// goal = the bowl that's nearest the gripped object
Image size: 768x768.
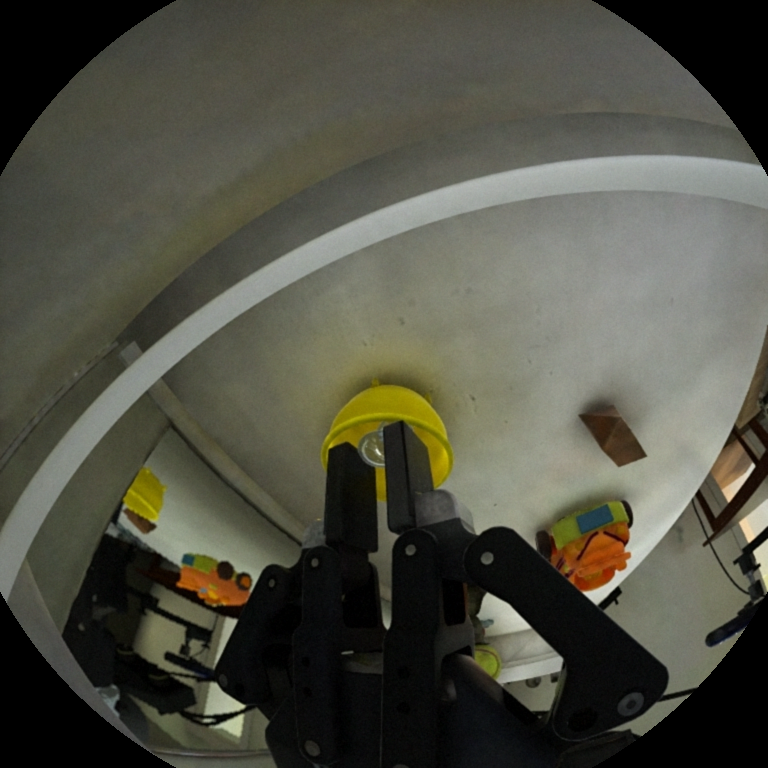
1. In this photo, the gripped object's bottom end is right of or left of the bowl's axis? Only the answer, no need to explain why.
left
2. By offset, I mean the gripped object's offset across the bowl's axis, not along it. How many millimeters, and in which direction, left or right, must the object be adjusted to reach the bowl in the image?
1.9 mm, right
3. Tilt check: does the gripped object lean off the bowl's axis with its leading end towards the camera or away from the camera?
towards
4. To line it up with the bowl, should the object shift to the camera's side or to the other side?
the other side
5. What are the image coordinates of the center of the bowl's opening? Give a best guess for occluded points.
(386, 467)
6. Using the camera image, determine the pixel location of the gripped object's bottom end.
(383, 442)
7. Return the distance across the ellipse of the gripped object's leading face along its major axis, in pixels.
49 px
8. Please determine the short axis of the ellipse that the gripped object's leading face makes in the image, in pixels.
29 px
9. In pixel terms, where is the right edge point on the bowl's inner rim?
(448, 469)
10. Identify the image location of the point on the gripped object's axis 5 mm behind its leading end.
(384, 452)
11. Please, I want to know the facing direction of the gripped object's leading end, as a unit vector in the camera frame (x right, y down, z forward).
[-0.02, -0.67, 0.74]
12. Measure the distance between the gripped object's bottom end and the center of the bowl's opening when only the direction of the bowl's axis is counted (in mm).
3.4 mm
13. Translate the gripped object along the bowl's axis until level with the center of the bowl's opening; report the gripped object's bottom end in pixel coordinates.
(384, 435)
